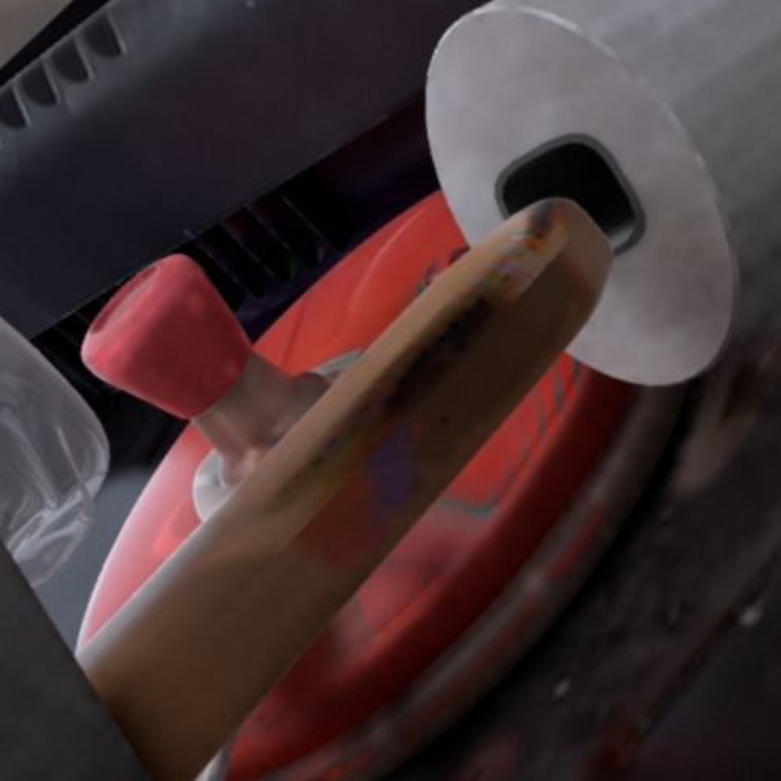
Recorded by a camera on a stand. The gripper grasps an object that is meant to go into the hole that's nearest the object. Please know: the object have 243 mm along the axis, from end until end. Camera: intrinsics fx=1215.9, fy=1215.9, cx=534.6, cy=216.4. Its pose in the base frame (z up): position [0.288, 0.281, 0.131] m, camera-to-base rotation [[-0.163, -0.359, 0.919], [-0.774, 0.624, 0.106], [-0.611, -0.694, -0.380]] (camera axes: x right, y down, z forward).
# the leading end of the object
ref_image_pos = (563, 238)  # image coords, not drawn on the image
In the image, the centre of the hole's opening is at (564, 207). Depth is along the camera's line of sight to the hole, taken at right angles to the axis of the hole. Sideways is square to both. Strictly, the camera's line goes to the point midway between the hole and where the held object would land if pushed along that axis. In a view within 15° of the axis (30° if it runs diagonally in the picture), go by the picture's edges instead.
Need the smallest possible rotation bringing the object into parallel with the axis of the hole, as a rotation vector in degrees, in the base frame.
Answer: [6, 7, -8]
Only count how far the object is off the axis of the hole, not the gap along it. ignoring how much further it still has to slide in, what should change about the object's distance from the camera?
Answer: make it farther
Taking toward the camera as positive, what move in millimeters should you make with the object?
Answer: -9.2 mm
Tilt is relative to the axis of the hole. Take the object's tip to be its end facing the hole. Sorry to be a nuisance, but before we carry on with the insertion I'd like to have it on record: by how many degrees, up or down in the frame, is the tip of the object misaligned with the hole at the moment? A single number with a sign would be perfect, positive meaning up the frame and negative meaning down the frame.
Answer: +11°
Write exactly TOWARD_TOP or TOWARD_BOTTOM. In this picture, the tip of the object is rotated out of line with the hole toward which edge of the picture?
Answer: TOWARD_TOP
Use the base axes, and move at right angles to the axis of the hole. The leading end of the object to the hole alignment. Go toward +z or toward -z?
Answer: +z
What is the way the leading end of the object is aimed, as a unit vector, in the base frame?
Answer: [0.68, -0.71, -0.16]
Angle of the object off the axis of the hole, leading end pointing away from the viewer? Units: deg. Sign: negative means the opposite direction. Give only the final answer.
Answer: 6
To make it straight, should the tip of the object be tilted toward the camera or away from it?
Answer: The tip should be tilted 6° toward the camera.
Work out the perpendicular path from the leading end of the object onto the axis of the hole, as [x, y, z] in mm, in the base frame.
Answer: [8.2, 5.4, 0.7]
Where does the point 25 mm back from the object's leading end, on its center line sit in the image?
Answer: (455, 361)
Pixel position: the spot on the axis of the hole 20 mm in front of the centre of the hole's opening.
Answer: (462, 276)
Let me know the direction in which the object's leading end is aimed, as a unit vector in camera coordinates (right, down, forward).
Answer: [0.54, -0.58, 0.61]
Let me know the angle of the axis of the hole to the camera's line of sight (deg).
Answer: 56
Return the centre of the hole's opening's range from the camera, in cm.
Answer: 17.5 cm
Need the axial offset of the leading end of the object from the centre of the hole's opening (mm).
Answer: 9.1
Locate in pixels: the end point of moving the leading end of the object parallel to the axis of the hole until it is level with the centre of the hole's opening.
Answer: (609, 206)
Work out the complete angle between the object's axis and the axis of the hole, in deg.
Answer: 12
